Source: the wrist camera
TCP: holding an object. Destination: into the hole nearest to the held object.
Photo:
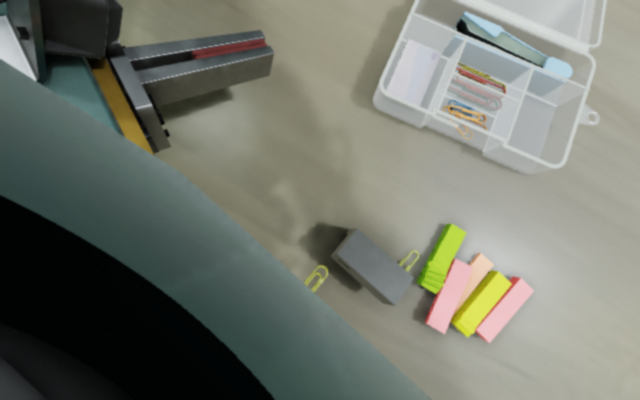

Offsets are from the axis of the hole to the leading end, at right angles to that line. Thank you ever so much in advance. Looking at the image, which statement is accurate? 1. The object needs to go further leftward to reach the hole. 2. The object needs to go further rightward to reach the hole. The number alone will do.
2
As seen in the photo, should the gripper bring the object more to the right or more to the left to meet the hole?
It should bring it more to the right.
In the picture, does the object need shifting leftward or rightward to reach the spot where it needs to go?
It needs shifting rightward.
